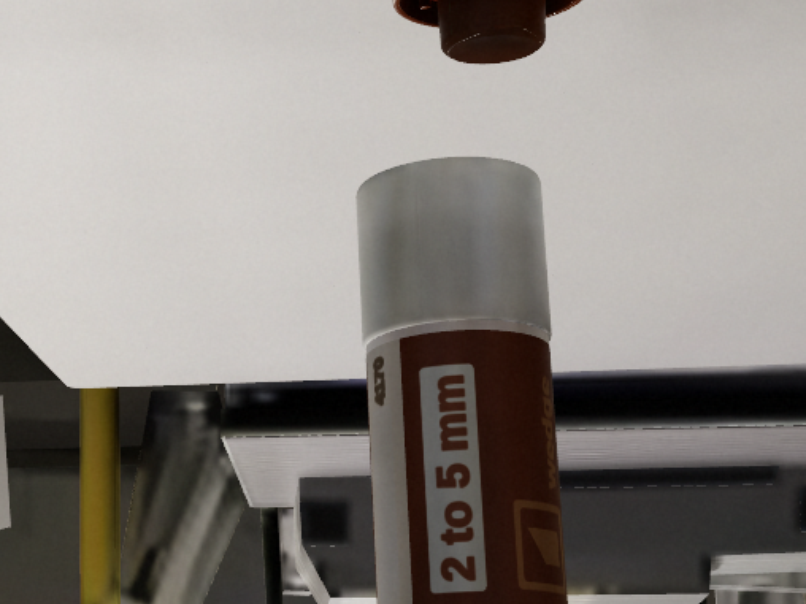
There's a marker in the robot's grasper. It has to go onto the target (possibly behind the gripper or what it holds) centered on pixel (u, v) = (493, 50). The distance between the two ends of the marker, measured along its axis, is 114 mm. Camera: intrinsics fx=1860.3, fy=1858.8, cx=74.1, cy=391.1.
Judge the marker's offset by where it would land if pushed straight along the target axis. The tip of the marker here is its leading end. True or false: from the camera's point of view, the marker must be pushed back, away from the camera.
False

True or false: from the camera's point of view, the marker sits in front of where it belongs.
False

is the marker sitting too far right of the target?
no

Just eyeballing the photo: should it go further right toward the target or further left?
It should go further right.

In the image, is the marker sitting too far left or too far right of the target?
Left

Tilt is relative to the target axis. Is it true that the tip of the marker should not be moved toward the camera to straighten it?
No

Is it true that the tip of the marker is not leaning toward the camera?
Yes

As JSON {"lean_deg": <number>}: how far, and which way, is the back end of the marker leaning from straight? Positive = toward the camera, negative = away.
{"lean_deg": 5}
